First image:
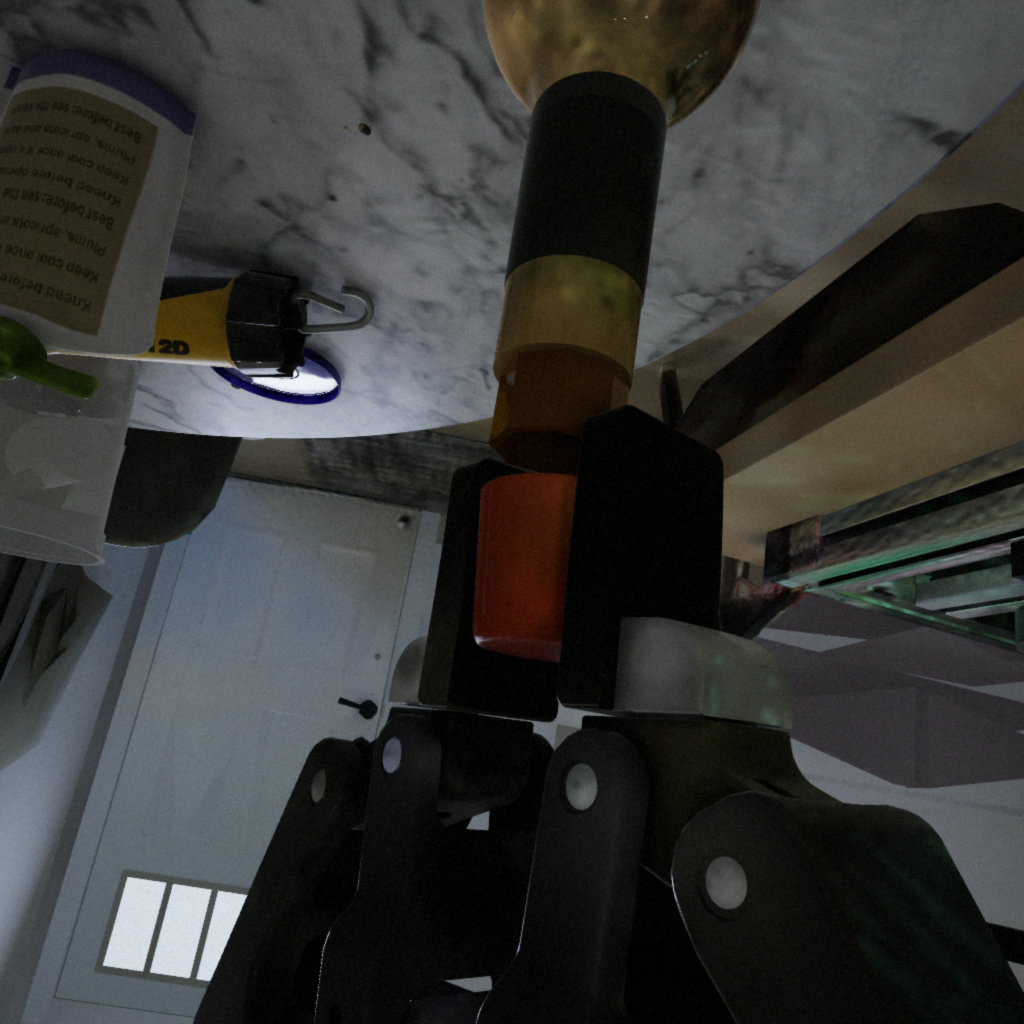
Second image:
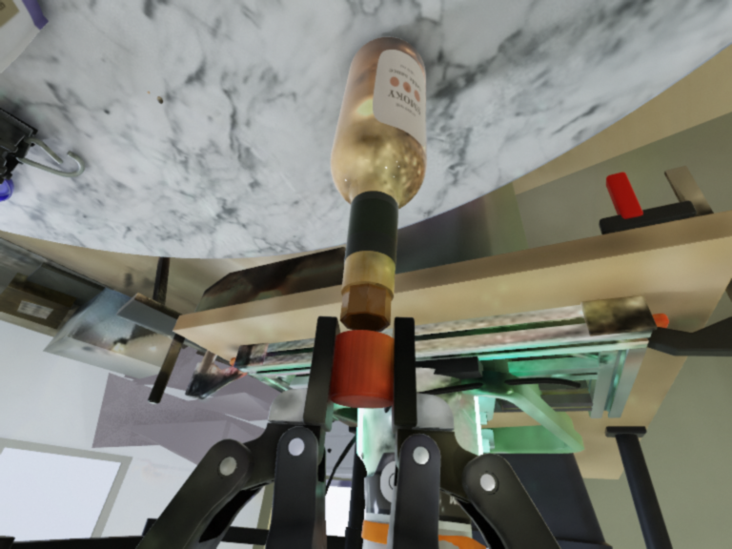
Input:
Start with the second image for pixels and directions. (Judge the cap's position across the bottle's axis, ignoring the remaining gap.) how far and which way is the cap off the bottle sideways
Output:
0.8 mm right
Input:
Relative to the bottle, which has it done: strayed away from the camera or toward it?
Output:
away
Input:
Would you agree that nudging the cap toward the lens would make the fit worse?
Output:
No
